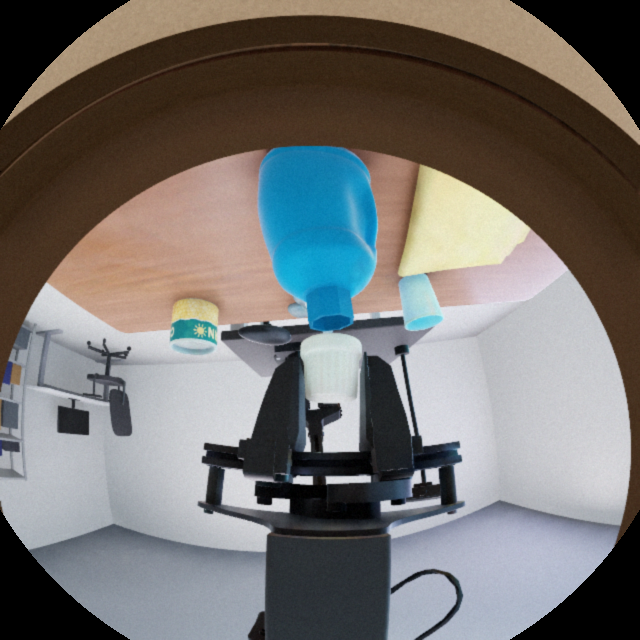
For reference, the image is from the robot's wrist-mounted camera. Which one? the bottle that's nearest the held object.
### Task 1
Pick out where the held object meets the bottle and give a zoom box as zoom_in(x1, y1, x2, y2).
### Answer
zoom_in(270, 300, 420, 450)
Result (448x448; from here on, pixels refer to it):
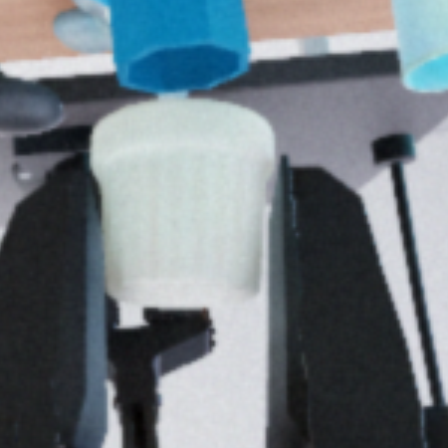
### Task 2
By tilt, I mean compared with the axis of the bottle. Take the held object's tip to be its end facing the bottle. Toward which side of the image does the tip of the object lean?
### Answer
Right
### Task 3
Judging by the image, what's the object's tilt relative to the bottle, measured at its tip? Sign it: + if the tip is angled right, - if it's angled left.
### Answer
6°
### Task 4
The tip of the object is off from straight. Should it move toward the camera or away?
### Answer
toward
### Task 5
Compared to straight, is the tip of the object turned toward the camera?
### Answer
No
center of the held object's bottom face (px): (182, 133)
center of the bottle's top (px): (183, 69)
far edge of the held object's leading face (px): (185, 164)
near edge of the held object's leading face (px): (178, 95)
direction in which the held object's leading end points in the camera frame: [0.01, -0.89, 0.46]
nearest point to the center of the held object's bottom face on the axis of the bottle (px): (190, 127)
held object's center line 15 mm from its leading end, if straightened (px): (194, 236)
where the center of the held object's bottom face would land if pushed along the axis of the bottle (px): (175, 76)
